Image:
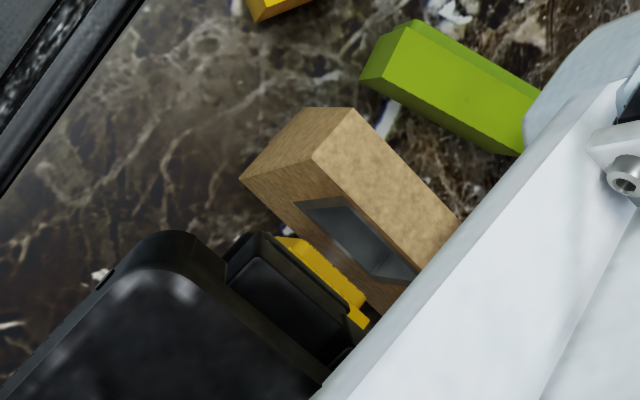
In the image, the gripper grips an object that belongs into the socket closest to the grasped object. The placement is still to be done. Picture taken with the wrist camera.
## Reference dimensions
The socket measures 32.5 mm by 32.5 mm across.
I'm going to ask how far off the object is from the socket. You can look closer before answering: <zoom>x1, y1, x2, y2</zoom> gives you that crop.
<zoom>260, 100, 500, 340</zoom>
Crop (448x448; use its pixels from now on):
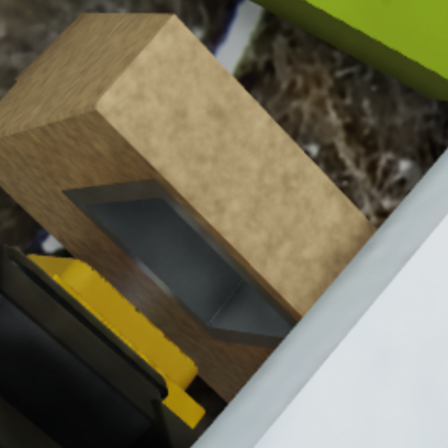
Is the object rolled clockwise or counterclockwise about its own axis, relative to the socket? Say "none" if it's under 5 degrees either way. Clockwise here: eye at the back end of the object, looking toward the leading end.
none
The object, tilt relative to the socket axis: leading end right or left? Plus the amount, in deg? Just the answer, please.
left, 1 degree
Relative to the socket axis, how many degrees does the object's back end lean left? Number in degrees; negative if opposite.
-1
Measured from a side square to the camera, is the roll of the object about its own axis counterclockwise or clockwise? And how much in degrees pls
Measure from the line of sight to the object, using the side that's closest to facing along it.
clockwise, 21 degrees
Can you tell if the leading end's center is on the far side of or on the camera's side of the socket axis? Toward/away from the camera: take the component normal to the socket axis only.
camera's side
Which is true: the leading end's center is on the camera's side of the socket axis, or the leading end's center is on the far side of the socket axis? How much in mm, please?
camera's side, 4.4 mm
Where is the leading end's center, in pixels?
[111, 310]
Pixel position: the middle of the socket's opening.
[187, 268]
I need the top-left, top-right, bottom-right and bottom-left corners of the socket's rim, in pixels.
[83, 204], [161, 197], [305, 340], [208, 327]
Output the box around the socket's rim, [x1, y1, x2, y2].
[83, 197, 305, 340]
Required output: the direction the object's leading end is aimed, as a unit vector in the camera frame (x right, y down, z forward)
[0.61, -0.74, 0.28]
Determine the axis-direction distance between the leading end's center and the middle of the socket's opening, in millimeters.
14.3 mm
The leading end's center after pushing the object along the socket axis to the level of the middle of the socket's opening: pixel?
[166, 241]
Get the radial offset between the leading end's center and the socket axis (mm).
7.0 mm
